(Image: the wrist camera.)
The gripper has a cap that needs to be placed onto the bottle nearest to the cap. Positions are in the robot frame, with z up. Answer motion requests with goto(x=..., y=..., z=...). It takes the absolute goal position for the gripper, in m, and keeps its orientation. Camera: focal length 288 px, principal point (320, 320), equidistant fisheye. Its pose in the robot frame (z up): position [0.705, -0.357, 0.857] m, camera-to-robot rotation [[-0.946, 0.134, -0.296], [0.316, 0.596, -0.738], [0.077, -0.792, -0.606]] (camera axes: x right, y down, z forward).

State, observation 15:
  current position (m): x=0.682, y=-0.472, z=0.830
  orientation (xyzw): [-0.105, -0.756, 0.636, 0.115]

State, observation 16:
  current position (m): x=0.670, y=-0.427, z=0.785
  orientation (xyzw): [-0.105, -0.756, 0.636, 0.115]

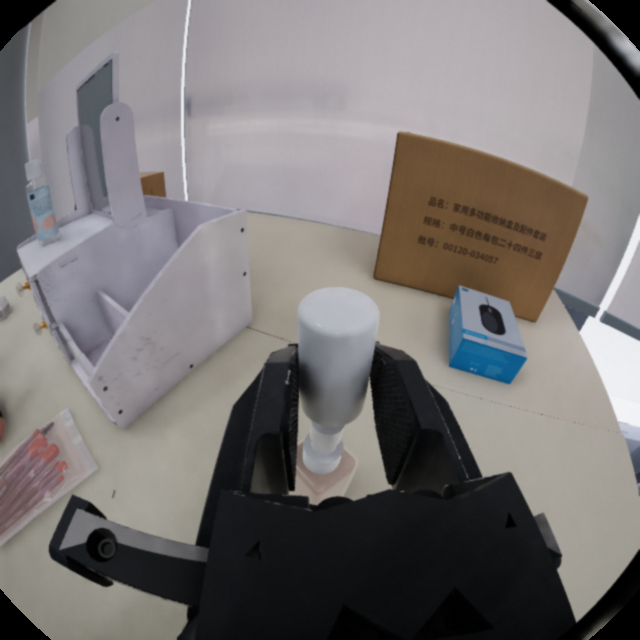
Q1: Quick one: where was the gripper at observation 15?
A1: x=0.682, y=-0.472, z=0.830

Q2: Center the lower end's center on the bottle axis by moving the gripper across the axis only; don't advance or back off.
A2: goto(x=0.669, y=-0.429, z=0.785)
